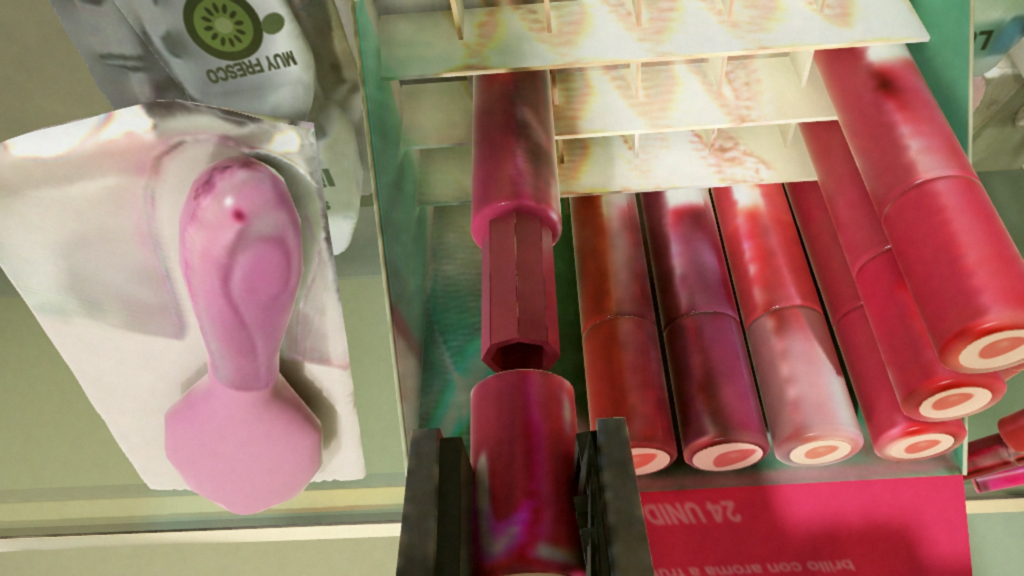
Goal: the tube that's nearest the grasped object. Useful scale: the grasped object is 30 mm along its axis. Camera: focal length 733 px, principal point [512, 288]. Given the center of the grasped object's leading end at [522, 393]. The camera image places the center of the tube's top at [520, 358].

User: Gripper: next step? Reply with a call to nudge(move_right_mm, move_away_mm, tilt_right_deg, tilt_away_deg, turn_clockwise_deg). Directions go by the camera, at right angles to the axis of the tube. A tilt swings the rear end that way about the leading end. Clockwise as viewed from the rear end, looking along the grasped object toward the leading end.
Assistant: nudge(-0.1, -3.4, 0, 0, 0)
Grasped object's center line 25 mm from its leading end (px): [528, 548]
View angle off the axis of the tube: 60°
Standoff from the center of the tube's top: 4.6 mm
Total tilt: 1°
